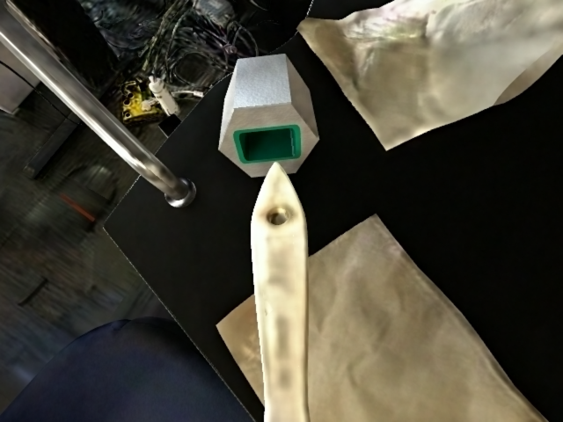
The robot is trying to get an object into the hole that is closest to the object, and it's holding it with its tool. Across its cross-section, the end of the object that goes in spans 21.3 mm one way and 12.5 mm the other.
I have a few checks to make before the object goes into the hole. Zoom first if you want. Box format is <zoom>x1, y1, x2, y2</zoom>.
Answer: <zoom>130, 70, 400, 340</zoom>
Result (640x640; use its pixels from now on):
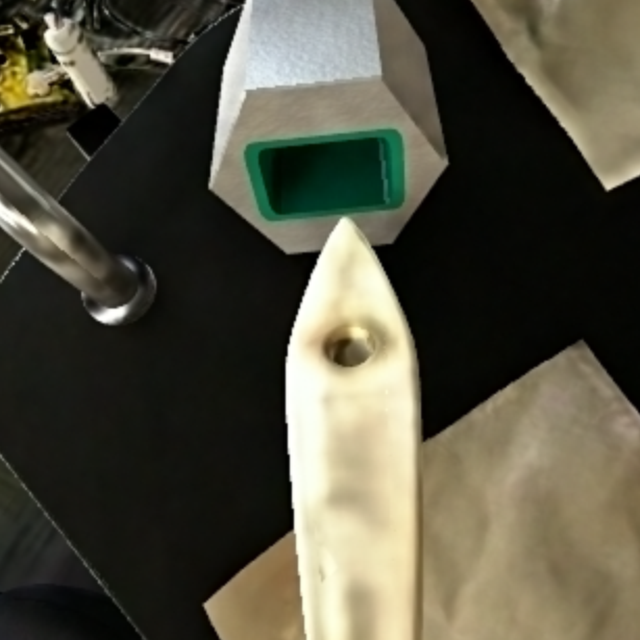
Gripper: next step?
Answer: Shift the object 3 mm left and 2 mm towards the camera. Then slide it straight in.
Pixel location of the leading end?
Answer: [348, 237]
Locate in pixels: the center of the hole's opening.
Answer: [327, 178]
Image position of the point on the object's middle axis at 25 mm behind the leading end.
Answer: [353, 344]
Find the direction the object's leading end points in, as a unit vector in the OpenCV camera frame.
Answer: [-0.05, -0.82, 0.57]
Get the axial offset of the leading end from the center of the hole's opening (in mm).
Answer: 15
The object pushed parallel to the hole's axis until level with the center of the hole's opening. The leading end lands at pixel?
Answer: [345, 185]
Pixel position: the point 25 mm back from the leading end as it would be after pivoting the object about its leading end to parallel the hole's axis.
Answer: [354, 342]
